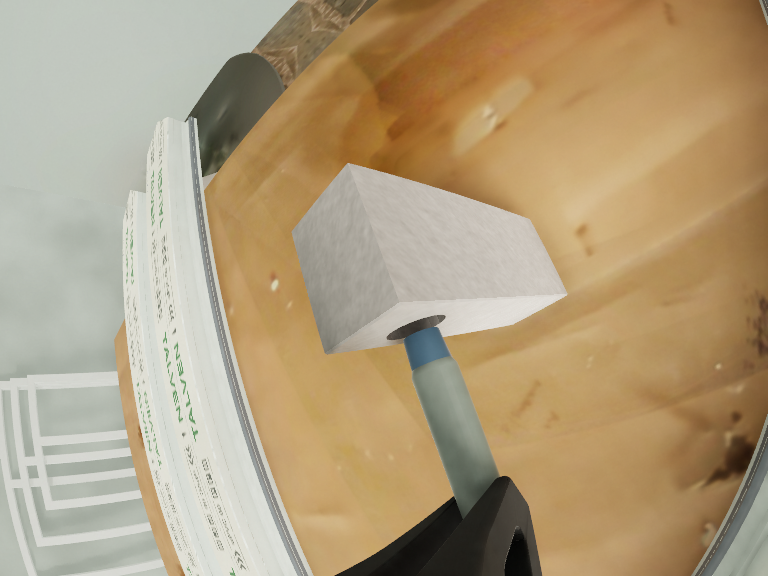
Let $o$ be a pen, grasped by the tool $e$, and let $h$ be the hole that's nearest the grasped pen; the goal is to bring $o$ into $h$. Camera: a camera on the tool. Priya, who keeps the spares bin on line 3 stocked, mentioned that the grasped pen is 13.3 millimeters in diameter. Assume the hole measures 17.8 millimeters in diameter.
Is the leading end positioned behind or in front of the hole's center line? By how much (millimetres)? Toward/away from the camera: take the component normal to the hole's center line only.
in front, 0.3 mm
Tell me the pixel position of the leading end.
[420, 335]
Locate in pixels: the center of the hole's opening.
[416, 328]
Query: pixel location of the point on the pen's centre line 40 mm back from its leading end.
[470, 469]
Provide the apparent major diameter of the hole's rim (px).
63 px
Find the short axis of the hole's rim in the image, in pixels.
13 px
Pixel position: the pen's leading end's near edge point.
[419, 330]
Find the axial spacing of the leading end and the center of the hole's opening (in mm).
2.4 mm
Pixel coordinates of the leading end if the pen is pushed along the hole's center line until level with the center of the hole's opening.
[417, 327]
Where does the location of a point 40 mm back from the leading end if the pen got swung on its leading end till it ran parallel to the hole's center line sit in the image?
[469, 468]
